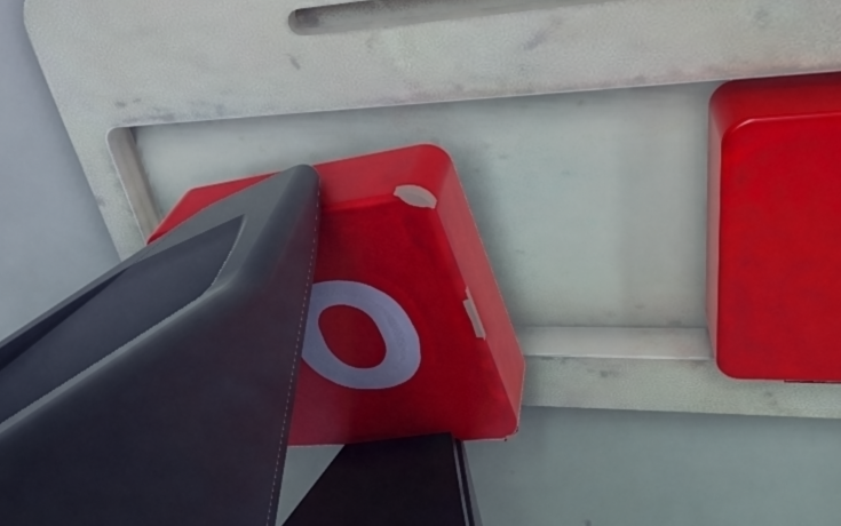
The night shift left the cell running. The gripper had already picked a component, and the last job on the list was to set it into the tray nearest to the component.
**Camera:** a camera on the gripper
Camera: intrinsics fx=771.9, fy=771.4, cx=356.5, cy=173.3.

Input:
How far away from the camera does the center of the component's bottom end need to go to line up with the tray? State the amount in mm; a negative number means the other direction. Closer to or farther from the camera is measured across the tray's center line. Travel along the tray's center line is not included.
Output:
-3.5

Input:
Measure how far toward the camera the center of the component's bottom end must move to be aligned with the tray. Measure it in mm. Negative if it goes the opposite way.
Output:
3.5
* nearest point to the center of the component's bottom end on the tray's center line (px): (395, 272)
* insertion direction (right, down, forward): [0.24, -0.50, 0.83]
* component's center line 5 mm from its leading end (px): (341, 312)

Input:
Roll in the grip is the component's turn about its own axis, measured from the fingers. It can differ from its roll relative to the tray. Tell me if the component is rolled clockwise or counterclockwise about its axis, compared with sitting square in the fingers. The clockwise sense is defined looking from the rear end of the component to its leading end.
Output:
clockwise
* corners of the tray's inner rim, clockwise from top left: (100, 128), (741, 77), (730, 359), (185, 347)

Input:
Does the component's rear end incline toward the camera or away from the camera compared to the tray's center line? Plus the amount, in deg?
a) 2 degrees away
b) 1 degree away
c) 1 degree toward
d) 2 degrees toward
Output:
a

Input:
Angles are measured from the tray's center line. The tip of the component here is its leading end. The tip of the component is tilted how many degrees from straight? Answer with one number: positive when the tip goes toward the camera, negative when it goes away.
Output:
+2°
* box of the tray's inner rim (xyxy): [100, 77, 741, 359]
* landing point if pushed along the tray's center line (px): (366, 250)
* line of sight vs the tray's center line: 37 degrees
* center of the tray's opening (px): (406, 240)
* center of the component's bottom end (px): (353, 282)

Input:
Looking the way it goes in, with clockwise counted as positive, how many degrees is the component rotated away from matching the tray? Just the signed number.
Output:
-9

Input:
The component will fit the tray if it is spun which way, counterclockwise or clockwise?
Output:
clockwise
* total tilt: 2 degrees
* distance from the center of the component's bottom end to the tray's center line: 5.3 mm
